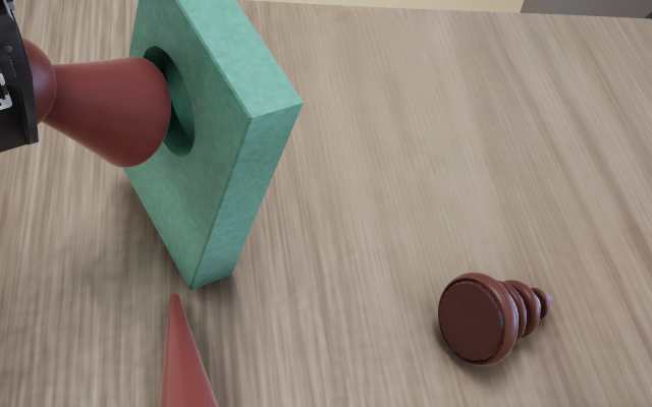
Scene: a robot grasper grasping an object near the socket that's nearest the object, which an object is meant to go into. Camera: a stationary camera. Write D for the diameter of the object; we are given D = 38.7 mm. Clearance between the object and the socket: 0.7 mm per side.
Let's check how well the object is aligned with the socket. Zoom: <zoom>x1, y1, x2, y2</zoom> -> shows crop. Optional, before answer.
<zoom>0, 20, 230, 250</zoom>
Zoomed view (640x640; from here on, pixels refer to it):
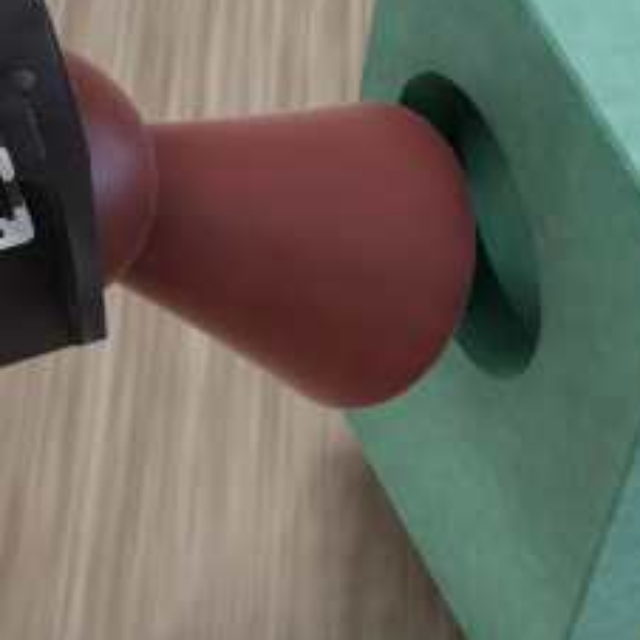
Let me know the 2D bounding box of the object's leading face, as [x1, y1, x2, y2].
[265, 106, 483, 410]
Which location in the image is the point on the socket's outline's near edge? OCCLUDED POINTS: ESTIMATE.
(525, 210)
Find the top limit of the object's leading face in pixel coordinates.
(361, 110)
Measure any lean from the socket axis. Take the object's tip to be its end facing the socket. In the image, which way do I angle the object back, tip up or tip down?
Tip up
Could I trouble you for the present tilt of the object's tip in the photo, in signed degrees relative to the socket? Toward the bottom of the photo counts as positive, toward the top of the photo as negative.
+18.8°
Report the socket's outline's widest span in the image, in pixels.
319 px
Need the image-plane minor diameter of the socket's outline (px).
119 px
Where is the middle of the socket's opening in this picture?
(464, 227)
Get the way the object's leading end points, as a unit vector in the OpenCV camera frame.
[0.57, 0.06, 0.82]
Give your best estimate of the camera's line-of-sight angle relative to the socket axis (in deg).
67.9 deg
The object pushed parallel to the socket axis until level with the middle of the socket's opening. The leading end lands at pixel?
(459, 233)
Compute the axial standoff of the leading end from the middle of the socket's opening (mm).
12.2 mm
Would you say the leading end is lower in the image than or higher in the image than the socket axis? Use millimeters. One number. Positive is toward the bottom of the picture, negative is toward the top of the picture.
0.6
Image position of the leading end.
(371, 258)
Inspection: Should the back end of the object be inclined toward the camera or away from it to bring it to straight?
The back end should be inclined 26.4° away from the camera.
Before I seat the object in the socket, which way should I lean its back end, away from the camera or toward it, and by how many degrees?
Away from the camera, by 26.4 degrees.
